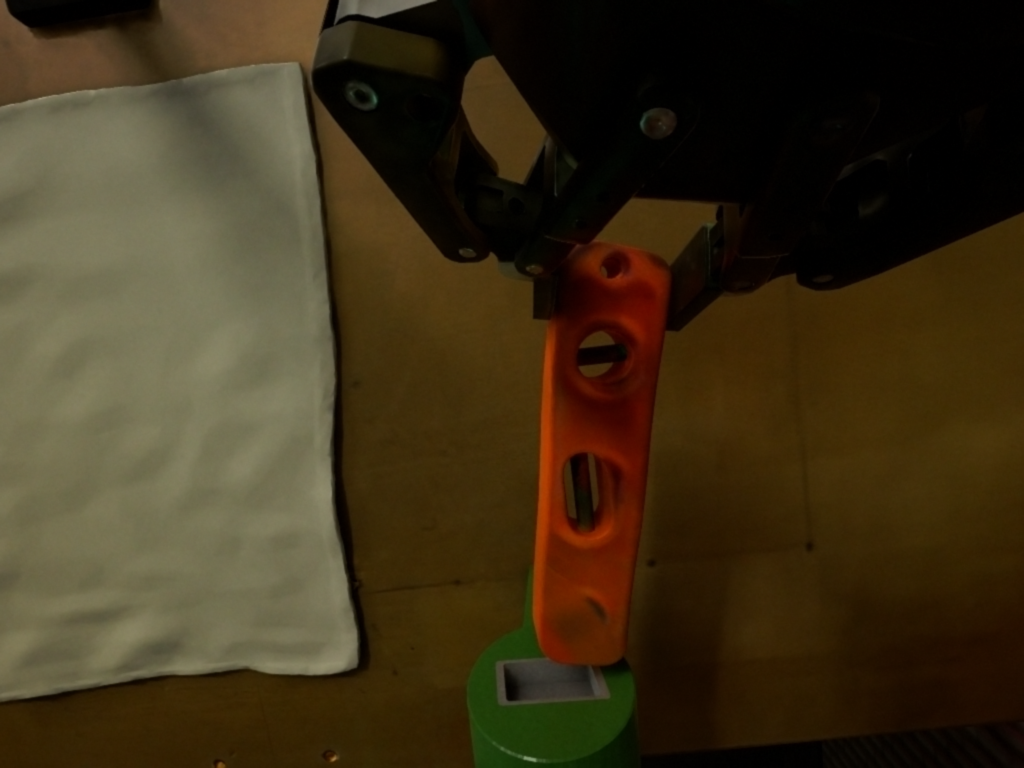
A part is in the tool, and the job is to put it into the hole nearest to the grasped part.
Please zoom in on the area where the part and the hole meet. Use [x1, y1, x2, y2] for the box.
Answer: [320, 248, 840, 768]
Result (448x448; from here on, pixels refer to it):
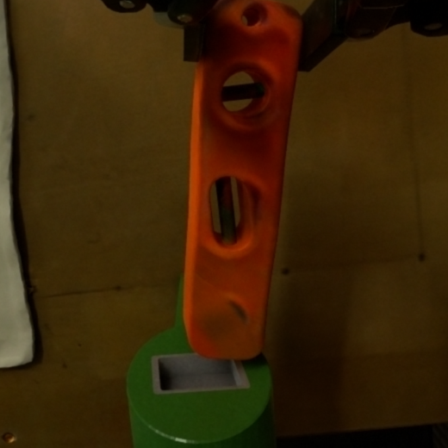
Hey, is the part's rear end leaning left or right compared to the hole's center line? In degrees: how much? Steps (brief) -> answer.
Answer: Leading end at [220, 347]
50 mm back along its center line: [228, 256]
If it were straight, that would be at [212, 254]
The difference has a component of 14.9 px right
At about 2.06 px/mm, that's 14.9 / 2.06 = 7.2 mm
Its rear end leans asin(7.2 / 50) = 8° that way, so its leading end points left
=> right, 8 degrees
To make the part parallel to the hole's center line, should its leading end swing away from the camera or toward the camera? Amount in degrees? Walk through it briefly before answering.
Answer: If it were straight, the part would be seen about 51° from end-on
It's seen about 49° from end-on
Its rear end leans 51 - 49 = 2° toward the camera, so its leading end points away from the camera
=> toward, 2 degrees
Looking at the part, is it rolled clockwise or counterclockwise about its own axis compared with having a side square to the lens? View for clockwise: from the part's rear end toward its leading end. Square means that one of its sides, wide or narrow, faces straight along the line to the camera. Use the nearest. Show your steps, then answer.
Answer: Across its leading end, its midline runs from [195, 346] to [246, 348]
Square to the camera, that would run from [195, 342] to [247, 352]
So it's rolled about 12° counterclockwise
=> counterclockwise
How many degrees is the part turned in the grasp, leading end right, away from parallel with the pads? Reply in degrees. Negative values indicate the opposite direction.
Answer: 2
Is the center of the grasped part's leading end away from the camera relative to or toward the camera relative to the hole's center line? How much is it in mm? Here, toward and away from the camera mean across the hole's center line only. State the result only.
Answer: away, 2.0 mm
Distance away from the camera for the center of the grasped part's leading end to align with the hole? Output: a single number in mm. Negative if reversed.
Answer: -2.0
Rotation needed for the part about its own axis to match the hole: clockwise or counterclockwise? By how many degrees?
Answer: clockwise, 1 degree
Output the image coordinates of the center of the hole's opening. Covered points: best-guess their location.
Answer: [197, 370]
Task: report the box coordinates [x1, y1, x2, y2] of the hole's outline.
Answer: [158, 353, 241, 390]
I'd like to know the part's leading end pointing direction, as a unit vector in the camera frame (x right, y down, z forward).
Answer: [-0.05, 0.99, 0.17]
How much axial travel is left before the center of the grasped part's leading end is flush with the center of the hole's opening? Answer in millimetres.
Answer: 10.8 mm
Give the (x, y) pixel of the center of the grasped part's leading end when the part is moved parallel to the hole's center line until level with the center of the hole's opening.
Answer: [222, 366]
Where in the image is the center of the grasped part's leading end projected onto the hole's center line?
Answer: [195, 351]
